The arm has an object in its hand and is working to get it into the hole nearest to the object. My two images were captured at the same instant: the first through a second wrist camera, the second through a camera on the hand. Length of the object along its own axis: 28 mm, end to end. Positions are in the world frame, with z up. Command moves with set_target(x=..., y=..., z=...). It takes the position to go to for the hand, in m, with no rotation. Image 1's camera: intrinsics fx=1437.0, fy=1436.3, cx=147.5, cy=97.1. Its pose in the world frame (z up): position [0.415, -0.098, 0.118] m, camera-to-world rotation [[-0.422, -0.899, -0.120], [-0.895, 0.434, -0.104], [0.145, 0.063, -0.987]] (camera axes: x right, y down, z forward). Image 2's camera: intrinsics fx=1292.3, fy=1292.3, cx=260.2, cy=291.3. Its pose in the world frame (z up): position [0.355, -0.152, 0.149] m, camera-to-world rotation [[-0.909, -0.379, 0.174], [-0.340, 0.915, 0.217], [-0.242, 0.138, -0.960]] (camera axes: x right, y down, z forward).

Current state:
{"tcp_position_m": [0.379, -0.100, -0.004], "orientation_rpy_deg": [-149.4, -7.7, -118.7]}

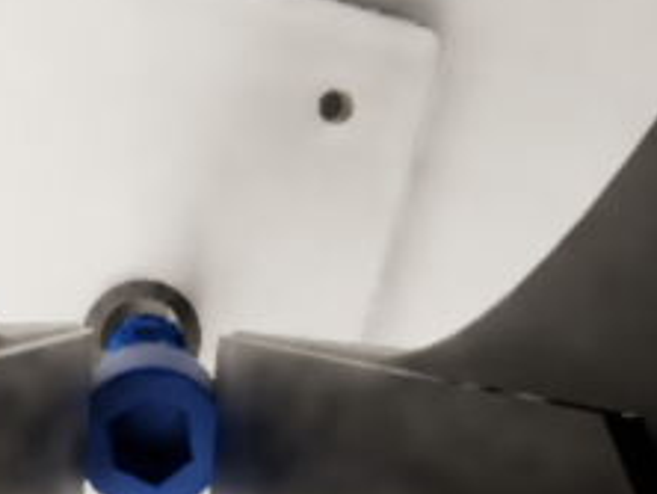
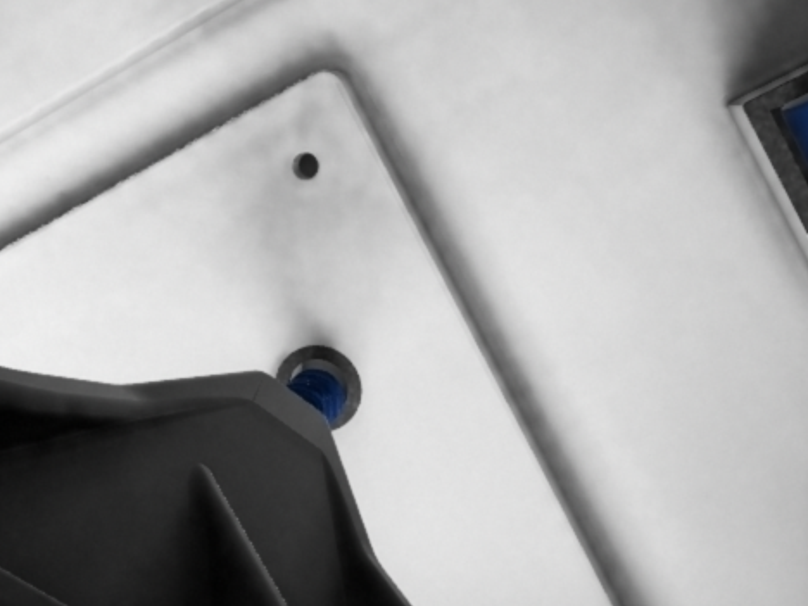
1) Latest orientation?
[-149.4, -7.7, -118.7]
